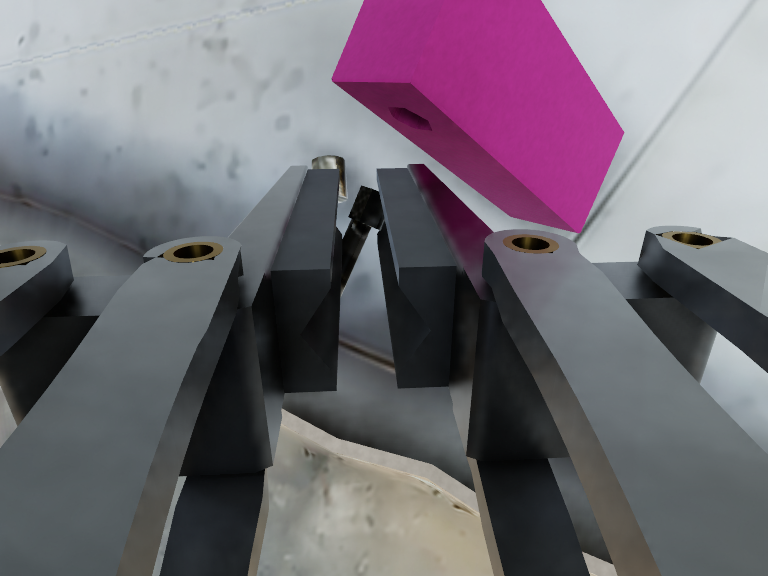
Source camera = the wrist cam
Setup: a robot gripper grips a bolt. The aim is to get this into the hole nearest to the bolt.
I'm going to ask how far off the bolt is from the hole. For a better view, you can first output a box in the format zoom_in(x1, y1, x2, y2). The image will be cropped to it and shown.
zoom_in(200, 10, 490, 300)
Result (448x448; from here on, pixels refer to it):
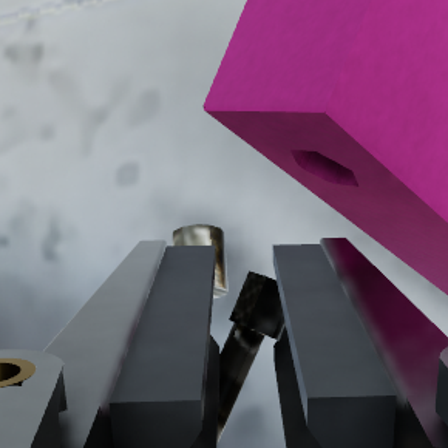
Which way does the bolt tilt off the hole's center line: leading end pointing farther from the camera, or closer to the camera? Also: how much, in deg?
closer, 2.5°
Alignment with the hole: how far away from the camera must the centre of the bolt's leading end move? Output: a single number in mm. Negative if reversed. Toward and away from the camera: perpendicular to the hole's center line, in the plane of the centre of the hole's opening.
2.0
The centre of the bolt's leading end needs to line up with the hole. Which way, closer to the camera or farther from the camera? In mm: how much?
farther, 2.0 mm
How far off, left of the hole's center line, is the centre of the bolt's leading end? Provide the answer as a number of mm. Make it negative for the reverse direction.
0.3
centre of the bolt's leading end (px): (274, 281)
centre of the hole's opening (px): (325, 168)
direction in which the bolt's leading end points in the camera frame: [0.40, -0.91, -0.08]
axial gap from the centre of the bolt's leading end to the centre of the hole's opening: 20.3 mm
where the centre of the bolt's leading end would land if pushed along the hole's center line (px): (324, 164)
